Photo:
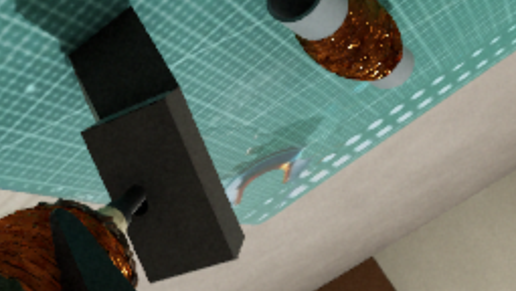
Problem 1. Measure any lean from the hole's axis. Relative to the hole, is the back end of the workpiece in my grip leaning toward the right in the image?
Yes

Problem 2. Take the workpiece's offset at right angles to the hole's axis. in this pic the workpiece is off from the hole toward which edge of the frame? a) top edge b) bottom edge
a

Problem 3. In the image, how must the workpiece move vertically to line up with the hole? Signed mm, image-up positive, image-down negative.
-5.1 mm

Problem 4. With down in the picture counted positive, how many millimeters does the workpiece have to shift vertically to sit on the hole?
5.1 mm

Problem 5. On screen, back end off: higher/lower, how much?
Higher, 3.2°

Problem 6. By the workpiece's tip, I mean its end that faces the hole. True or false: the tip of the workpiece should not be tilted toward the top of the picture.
False

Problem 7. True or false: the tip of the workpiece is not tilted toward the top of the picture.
True
